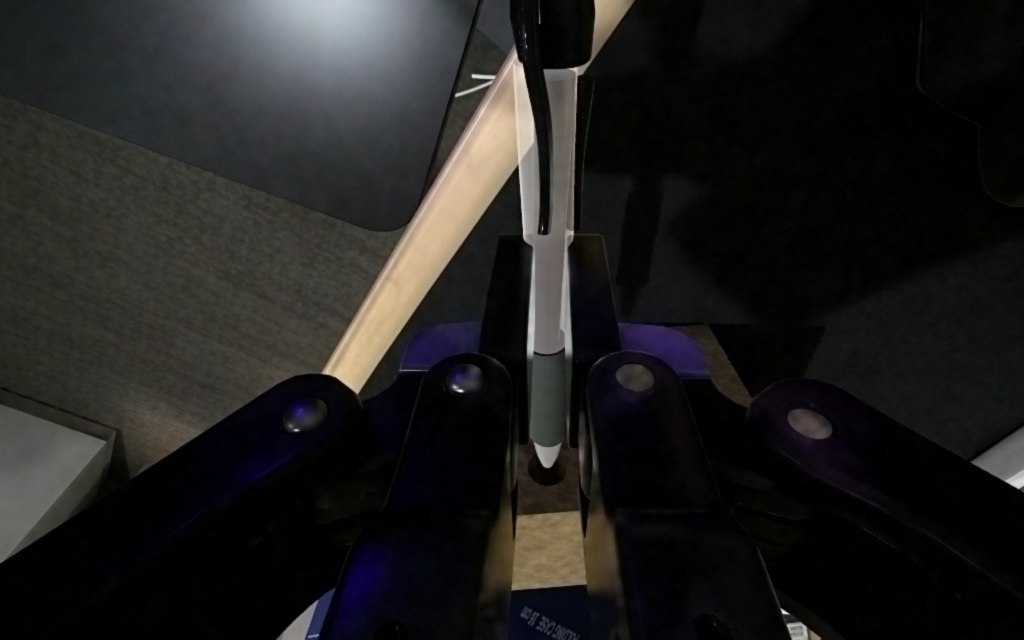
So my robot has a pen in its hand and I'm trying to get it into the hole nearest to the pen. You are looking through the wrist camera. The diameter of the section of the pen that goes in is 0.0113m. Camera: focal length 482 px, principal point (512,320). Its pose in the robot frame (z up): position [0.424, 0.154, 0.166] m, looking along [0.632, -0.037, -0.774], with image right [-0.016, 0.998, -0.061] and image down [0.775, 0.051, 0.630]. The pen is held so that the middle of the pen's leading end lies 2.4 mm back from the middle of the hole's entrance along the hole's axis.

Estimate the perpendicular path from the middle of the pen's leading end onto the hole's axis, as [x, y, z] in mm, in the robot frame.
[0.0, -0.1, 0.3]

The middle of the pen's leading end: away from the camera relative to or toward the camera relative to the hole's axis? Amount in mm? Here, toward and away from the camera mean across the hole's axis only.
Away, 0.3 mm

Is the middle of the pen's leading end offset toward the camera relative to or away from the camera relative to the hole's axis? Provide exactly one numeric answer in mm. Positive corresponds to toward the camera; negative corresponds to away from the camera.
-0.3

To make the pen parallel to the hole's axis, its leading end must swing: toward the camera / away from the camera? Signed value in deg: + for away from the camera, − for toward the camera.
-4

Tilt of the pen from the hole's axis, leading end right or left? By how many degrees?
0 degrees

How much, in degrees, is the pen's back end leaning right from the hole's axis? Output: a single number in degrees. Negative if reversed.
0
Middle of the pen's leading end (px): (547,462)
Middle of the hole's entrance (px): (547,468)
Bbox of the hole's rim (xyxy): [527, 451, 567, 485]
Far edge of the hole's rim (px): (547,451)
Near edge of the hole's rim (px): (547,486)
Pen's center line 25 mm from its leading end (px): (547,415)
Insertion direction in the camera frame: [0.04, 0.78, 0.63]
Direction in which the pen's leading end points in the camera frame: [0.05, 0.73, 0.68]
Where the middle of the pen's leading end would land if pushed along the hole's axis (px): (547,467)
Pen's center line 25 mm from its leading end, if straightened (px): (548,410)
